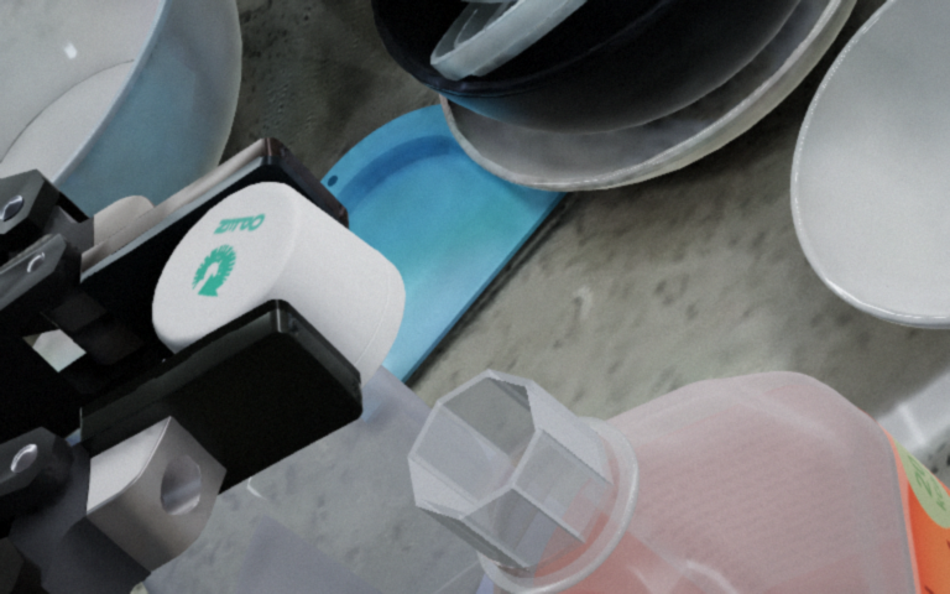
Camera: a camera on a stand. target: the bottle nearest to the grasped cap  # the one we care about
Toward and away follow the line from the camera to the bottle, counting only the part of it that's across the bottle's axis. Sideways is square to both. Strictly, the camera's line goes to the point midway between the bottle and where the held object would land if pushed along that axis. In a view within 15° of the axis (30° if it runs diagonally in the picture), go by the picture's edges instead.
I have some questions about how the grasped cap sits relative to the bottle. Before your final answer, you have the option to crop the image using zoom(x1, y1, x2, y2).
zoom(110, 44, 660, 594)
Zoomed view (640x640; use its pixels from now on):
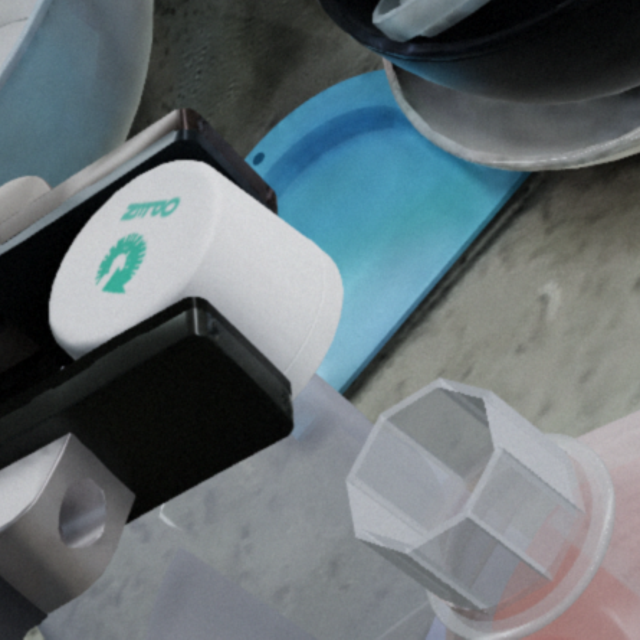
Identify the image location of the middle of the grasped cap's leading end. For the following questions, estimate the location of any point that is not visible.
(249, 351)
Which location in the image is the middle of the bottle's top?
(422, 464)
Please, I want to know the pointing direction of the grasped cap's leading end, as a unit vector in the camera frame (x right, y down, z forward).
[0.62, 0.56, 0.55]
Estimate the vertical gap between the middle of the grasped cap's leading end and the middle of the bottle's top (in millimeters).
32.3
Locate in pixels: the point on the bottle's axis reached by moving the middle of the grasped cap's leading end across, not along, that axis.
(275, 351)
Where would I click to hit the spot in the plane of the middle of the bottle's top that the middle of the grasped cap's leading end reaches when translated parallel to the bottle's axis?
(396, 463)
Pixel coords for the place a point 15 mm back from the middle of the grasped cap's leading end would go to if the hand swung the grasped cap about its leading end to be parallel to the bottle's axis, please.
(175, 295)
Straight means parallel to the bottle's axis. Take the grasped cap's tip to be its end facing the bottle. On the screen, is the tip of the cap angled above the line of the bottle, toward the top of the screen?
No
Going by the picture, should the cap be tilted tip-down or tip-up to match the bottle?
tip-up
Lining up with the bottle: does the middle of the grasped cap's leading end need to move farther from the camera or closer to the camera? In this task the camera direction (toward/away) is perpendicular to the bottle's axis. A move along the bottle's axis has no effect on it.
closer
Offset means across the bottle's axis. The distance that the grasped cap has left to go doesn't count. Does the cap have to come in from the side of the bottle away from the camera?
Yes
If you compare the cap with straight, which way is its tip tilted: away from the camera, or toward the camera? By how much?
Toward the camera, 6 degrees
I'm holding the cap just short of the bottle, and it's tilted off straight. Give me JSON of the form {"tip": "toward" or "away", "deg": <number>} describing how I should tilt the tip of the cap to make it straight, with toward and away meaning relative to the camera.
{"tip": "away", "deg": 6}
